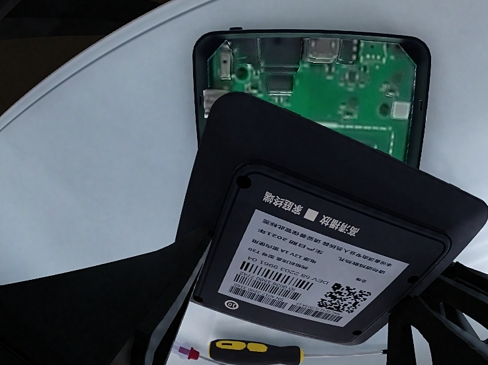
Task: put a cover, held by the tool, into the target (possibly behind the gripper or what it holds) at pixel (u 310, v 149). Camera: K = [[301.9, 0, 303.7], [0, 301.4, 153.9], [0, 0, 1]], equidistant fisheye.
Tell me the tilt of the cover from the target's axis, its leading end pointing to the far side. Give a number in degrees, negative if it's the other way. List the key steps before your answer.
Leading end at [311, 259]
10 mm back along its center line: [311, 278]
If it were straight, that would be at [312, 275]
The difference has a component of 2.4 px to the far side
At about 1.91 px/mm, that's 2.4 / 1.91 = 1.3 mm
Its back end leans asin(1.3 / 10) = 7° that way, so its leading end points to the near side
Answer: -7
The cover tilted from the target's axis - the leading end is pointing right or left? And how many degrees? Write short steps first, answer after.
Leading end at [311, 259]
10 mm back along its center line: [311, 278]
If it were straight, that would be at [312, 275]
The difference has a component of 0.9 px left
At about 2.68 px/mm, that's 0.9 / 2.68 = 0.3 mm
Its back end leans asin(0.3 / 10) = 2° that way, so its leading end points right
Answer: Right, 2°
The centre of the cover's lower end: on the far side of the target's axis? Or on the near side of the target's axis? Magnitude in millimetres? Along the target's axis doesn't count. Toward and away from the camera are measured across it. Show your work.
Leading end at [311, 259], target at [310, 149]
Gap along the axis ≈ 39.2 mm
Pushed straight in, it lands at [310, 211]
Its miss has a component of 61.5 px to the far side
Scale that way ≈ 1.86 px/mm
Offset = 61.5 / 1.86 = 33.1 mm
Answer: Far side, 33.1 mm
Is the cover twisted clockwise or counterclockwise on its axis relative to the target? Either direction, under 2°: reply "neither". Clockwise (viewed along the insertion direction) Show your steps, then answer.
Across its leading end, its midline runs from [184, 211] to [415, 288]
Matched to the target, that would run from [185, 249] to [437, 257]
So it's rolled about 23° clockwise
Answer: Clockwise
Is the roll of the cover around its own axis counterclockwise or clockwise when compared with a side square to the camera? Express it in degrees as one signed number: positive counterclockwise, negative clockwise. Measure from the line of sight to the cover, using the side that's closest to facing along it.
-24
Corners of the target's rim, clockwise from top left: [194, 35], [430, 40], [403, 242], [212, 239]
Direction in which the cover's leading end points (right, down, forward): [0.04, -0.45, 0.89]
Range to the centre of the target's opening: 14.2 cm
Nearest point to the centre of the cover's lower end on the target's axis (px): [311, 185]
